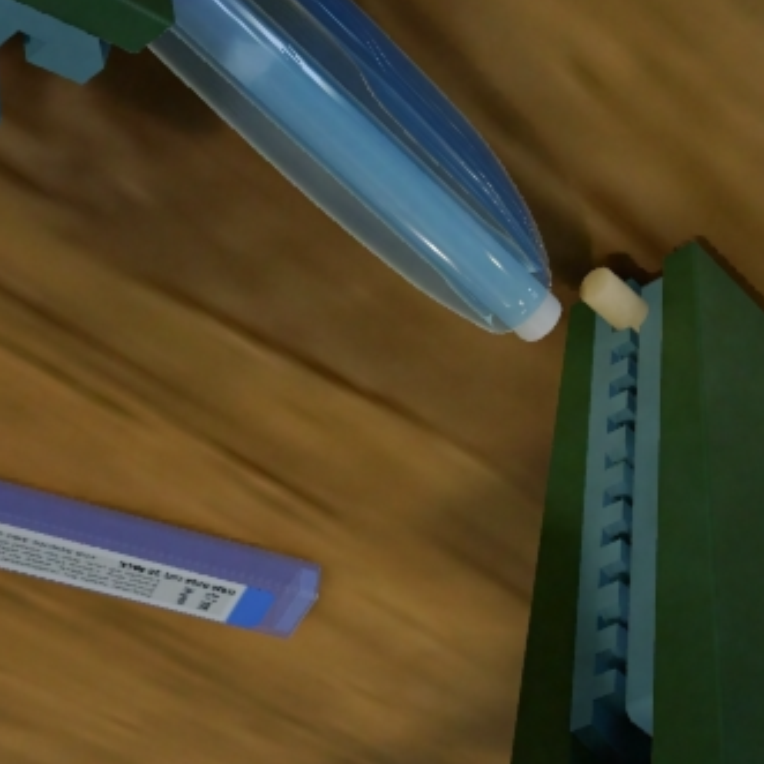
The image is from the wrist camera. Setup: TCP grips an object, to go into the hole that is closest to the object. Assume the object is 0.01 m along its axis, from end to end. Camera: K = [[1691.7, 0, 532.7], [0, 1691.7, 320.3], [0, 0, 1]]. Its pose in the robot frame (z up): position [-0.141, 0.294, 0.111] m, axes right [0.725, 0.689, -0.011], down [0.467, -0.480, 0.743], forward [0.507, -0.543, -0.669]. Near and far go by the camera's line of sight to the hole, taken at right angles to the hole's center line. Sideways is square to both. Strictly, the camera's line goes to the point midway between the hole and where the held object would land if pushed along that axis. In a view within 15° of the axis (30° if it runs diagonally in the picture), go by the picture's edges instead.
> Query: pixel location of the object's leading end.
[593, 282]
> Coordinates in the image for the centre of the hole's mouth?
[541, 320]
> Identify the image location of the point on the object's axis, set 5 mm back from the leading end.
[627, 312]
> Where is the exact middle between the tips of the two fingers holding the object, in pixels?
[705, 356]
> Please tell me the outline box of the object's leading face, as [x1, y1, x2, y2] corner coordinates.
[577, 265, 609, 299]
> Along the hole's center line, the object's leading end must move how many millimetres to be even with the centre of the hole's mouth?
6 mm
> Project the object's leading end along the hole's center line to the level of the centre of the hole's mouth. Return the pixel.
[551, 243]
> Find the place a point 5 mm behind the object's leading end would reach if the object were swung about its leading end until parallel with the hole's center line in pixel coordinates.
[628, 316]
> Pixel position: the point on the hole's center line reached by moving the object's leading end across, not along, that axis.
[585, 361]
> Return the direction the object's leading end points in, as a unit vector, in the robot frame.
[-0.99, 0.12, 0.00]
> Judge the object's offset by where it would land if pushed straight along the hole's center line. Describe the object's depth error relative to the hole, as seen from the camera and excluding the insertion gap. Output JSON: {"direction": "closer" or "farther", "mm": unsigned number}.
{"direction": "farther", "mm": 8}
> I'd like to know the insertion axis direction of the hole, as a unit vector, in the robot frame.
[-0.99, 0.11, -0.09]
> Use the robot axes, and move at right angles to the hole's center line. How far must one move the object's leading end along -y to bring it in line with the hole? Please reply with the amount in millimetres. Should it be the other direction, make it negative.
0
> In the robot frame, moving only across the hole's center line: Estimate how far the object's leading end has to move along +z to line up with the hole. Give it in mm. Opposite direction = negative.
9
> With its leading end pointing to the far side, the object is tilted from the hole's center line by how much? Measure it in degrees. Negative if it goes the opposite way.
-5
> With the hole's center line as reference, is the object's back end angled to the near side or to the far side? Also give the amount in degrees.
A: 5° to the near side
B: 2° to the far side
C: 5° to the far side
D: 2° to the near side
C
